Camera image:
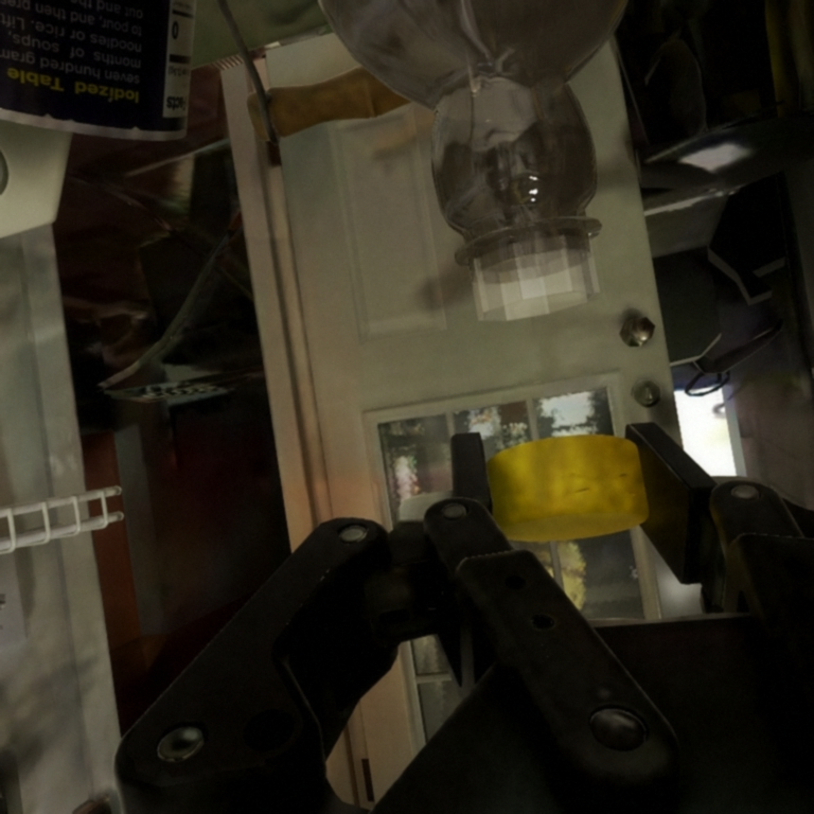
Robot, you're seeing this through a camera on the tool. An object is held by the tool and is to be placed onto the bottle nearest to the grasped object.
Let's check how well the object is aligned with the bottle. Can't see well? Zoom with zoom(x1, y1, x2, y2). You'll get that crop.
zoom(270, 190, 700, 620)
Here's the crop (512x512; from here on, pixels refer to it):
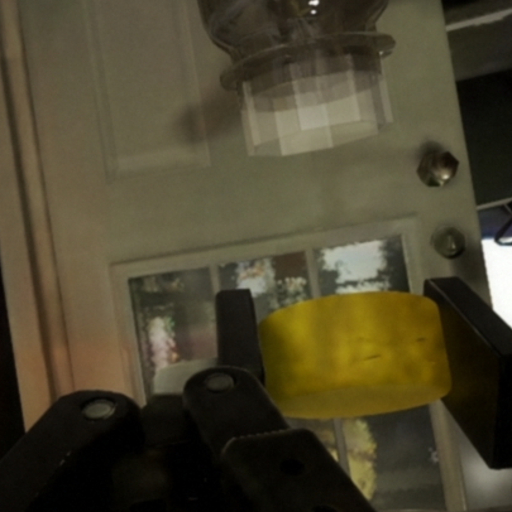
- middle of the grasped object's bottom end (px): (345, 319)
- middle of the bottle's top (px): (318, 140)
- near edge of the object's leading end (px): (341, 293)
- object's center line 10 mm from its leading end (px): (353, 370)
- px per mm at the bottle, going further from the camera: 0.8
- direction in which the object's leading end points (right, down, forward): [-0.06, -0.93, 0.36]
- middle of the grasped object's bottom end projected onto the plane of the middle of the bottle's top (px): (315, 139)
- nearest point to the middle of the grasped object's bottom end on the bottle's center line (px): (348, 318)
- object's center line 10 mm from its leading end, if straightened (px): (354, 370)

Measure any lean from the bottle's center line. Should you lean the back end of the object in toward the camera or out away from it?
away

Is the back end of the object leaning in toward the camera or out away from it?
toward

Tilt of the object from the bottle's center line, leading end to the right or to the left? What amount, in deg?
1° right

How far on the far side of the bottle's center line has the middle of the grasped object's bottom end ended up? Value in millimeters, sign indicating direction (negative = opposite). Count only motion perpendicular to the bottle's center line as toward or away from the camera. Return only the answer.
-2
